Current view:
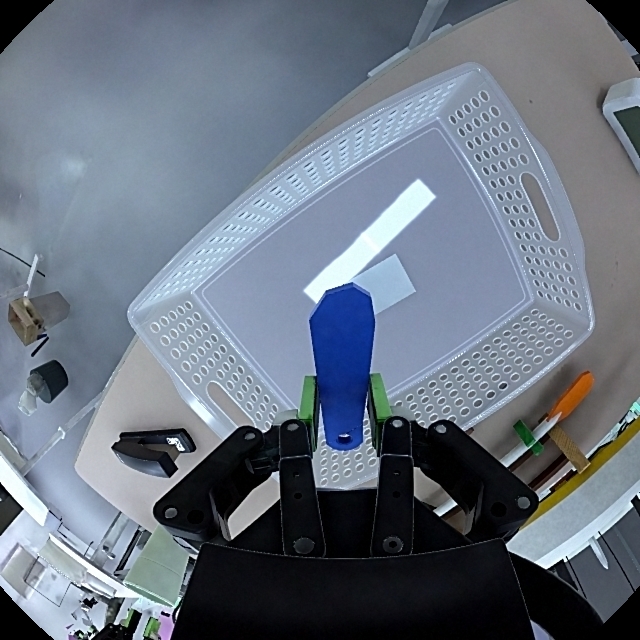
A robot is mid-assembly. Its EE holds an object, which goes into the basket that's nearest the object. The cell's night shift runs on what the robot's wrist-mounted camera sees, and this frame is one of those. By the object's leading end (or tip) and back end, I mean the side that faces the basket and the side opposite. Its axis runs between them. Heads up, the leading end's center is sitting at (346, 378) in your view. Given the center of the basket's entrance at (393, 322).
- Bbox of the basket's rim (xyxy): [131, 66, 591, 498]
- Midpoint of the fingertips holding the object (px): (343, 387)
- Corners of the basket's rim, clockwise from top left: (131, 315), (477, 66), (591, 327), (307, 498)
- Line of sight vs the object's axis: 37.5°
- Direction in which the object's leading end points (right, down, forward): [0.03, -0.43, 0.90]
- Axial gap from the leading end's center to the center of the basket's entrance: 11.7 mm
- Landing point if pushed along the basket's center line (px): (345, 368)
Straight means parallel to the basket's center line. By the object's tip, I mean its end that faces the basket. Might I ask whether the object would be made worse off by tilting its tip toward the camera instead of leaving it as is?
Yes
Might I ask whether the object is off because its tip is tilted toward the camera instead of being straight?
Yes
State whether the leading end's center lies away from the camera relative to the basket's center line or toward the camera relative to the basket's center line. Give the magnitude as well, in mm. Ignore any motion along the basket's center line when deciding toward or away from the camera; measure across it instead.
Away, 20.8 mm
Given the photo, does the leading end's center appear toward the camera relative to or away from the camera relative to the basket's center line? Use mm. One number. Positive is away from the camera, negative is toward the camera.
20.8
